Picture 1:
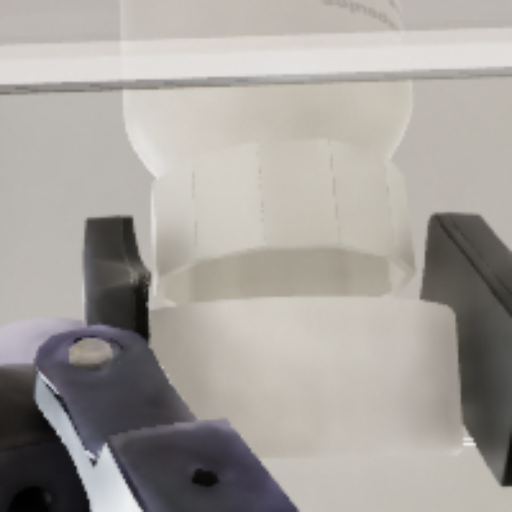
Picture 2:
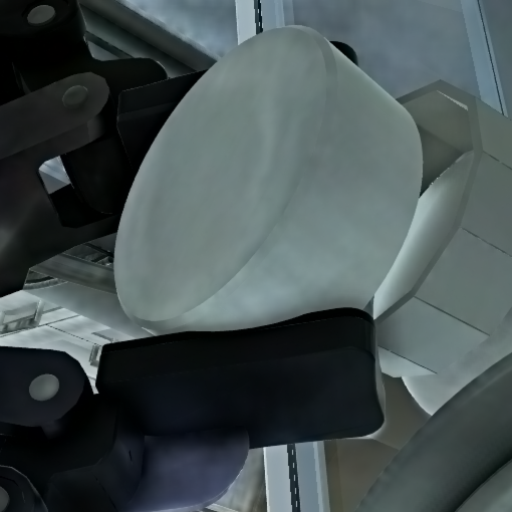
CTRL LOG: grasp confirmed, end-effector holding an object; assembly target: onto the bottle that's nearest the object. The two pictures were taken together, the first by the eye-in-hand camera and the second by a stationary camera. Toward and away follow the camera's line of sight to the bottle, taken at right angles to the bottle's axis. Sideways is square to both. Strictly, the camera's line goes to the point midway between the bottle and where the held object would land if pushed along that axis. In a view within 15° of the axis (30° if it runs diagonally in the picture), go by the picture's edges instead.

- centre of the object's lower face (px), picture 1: (287, 317)
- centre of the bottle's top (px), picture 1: (282, 286)
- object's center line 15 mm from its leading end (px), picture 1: (293, 430)
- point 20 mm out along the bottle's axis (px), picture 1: (293, 425)
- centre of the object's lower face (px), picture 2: (298, 243)
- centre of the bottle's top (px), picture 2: (377, 216)
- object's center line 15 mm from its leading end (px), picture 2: (226, 191)
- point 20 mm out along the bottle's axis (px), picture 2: (268, 155)
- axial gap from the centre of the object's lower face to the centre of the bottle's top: 7.0 mm
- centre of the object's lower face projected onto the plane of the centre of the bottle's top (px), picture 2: (334, 261)
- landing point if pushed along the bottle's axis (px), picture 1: (283, 268)

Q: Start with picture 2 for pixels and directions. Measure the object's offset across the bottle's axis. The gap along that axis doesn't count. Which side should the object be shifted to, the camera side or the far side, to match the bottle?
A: The camera side, 4.4 mm.

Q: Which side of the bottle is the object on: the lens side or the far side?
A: the far side

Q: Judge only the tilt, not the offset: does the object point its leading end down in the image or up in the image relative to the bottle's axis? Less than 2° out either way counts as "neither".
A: down

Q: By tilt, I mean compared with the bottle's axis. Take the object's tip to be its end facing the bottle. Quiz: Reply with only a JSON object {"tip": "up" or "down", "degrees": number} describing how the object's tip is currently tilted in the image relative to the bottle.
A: {"tip": "down", "degrees": 6}

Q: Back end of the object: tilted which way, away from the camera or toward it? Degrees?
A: Toward the camera, 5°

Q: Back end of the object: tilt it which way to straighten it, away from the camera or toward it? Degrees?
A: Away from the camera, 5°

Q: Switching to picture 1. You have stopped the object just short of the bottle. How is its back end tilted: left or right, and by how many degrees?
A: Left, 2°

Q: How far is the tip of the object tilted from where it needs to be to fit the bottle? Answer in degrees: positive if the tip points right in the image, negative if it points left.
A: +2°
